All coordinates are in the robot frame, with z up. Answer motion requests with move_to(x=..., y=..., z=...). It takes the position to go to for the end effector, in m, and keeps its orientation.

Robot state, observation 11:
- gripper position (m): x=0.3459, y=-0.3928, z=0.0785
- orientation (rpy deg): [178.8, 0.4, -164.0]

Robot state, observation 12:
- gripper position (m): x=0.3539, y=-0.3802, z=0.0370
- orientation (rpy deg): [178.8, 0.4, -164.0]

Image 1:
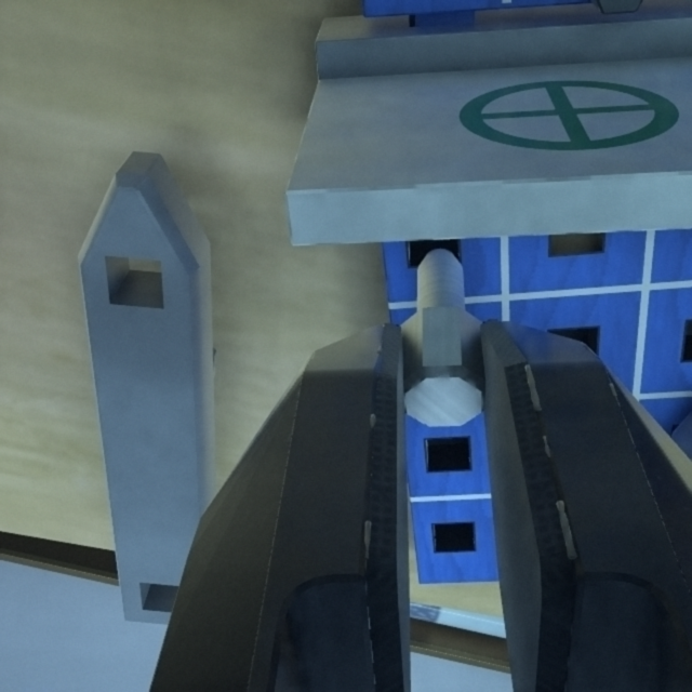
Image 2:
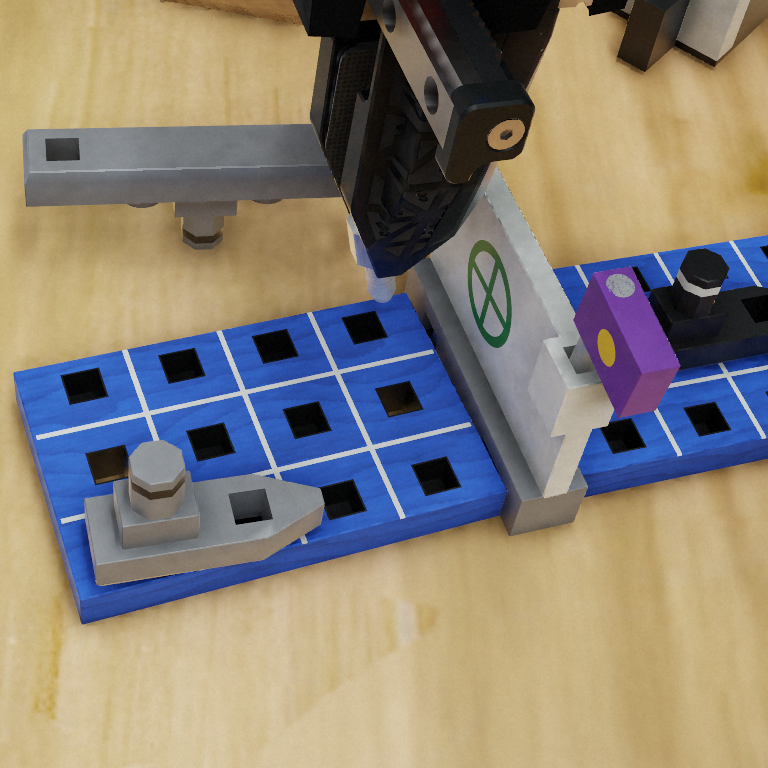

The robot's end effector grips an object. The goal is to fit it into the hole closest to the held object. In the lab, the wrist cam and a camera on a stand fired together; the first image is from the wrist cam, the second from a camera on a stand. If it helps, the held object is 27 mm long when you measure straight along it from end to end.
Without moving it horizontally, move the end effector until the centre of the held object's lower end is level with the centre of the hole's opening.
move_to(x=0.3539, y=-0.3802, z=0.0262)
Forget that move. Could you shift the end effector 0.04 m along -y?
move_to(x=0.3539, y=-0.4202, z=0.0370)
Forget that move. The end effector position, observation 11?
x=0.3459, y=-0.3928, z=0.0785
